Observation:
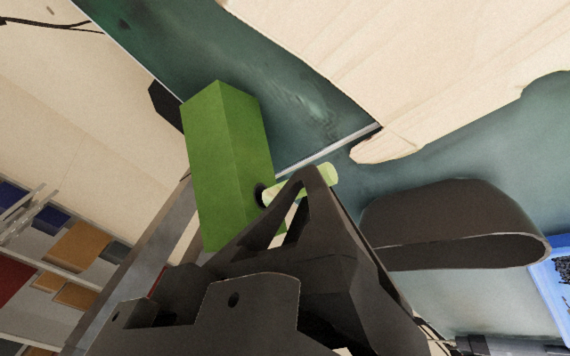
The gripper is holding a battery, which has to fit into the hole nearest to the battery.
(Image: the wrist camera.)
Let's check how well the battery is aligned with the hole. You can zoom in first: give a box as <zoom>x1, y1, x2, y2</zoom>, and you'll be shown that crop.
<zoom>210, 140, 310, 240</zoom>
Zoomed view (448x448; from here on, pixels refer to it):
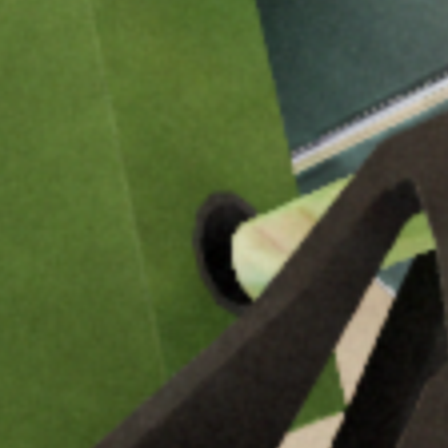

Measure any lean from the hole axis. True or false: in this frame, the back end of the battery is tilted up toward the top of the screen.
True

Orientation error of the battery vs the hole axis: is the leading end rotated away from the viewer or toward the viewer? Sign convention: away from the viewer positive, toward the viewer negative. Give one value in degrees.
-1

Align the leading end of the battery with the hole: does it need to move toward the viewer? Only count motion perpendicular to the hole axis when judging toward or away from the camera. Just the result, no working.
no

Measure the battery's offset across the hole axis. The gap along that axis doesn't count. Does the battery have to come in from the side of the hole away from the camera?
No

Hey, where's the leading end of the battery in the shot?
x=257, y=267

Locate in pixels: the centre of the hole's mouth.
x=236, y=253

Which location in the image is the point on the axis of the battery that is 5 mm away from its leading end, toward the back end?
x=282, y=257

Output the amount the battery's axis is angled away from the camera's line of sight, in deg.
55

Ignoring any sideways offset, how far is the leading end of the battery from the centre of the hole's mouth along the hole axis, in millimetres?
7.3 mm

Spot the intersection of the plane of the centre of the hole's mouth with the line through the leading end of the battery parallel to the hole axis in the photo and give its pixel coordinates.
x=220, y=277

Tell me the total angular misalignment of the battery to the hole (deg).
6

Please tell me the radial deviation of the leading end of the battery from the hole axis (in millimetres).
6.4
